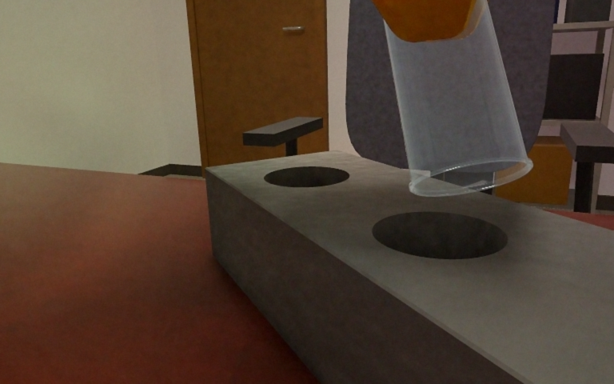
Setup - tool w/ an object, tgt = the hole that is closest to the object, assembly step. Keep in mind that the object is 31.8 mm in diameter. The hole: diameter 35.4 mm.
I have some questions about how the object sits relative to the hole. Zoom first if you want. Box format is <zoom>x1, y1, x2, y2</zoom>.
<zoom>234, 0, 614, 380</zoom>
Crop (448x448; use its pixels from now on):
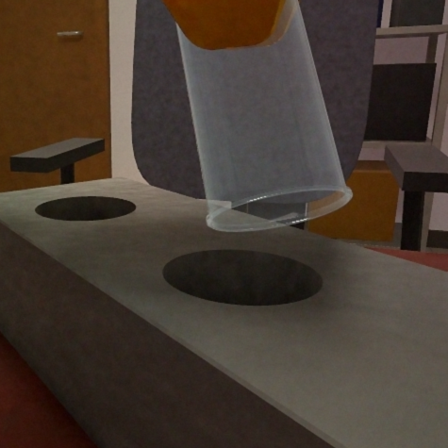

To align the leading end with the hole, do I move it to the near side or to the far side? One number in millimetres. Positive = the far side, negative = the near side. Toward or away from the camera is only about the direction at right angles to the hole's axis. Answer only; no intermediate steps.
-4.6

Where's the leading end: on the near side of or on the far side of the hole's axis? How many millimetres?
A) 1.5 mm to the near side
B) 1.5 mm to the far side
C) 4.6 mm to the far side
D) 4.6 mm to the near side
C

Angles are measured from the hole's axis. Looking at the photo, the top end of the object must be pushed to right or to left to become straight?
right

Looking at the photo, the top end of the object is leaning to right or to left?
left

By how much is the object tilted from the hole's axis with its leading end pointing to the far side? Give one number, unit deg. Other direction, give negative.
-1
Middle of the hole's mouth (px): (239, 273)
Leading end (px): (276, 209)
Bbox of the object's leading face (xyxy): [206, 189, 353, 232]
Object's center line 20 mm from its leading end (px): (258, 123)
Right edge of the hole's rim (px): (322, 280)
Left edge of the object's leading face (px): (206, 223)
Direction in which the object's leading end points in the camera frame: [0.27, 0.95, 0.18]
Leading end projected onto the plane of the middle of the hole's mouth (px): (272, 269)
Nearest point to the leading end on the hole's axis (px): (242, 213)
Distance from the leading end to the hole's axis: 8.6 mm
